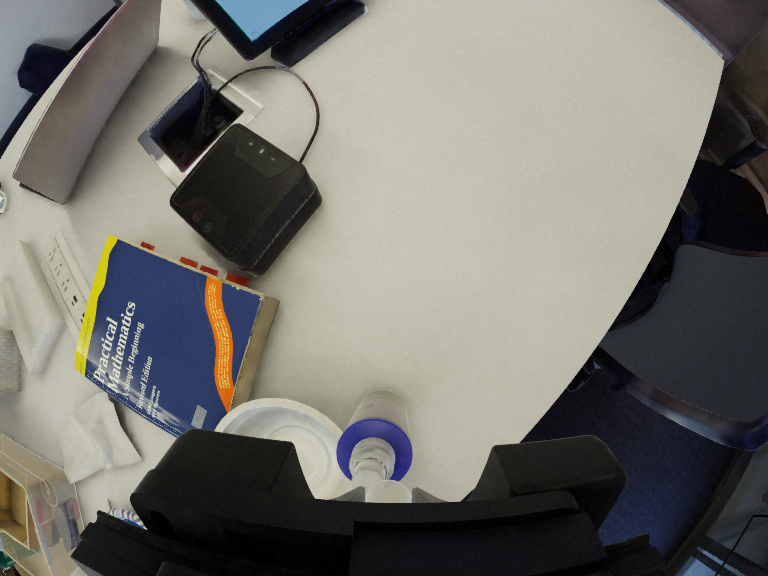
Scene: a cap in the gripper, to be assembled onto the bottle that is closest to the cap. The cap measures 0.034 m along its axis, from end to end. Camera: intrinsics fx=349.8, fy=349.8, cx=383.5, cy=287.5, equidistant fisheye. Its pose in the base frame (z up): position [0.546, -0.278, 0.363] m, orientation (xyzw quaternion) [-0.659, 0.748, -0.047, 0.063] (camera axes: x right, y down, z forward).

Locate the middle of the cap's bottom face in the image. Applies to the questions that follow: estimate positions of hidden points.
[388, 499]
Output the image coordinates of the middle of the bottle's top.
[367, 484]
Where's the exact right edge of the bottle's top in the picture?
[384, 486]
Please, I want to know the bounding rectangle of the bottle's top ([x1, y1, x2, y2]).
[351, 470, 383, 499]
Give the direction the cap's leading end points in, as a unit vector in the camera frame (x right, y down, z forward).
[0.02, 0.16, 0.99]
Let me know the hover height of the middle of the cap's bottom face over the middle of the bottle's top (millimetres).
13.6 mm
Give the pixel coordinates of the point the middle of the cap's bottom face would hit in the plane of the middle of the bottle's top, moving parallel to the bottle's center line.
[389, 488]
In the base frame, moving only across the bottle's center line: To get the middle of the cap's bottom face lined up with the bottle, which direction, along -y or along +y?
+y
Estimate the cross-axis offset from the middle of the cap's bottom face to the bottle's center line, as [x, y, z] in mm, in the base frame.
[3.5, 10.9, 0.0]
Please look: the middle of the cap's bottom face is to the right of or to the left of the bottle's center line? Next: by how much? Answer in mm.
right, 11.4 mm
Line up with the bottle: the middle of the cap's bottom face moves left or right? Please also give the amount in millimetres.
left, 11.4 mm
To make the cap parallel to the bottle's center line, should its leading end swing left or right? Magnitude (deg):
right, 0.5 deg
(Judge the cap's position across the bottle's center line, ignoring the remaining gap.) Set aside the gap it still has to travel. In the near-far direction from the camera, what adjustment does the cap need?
Move it nearer the camera.
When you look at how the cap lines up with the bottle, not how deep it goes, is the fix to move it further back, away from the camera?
No
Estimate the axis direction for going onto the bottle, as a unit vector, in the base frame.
[0.00, 0.00, -1.00]
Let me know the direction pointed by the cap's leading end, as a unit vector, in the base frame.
[0.00, 0.01, -1.00]
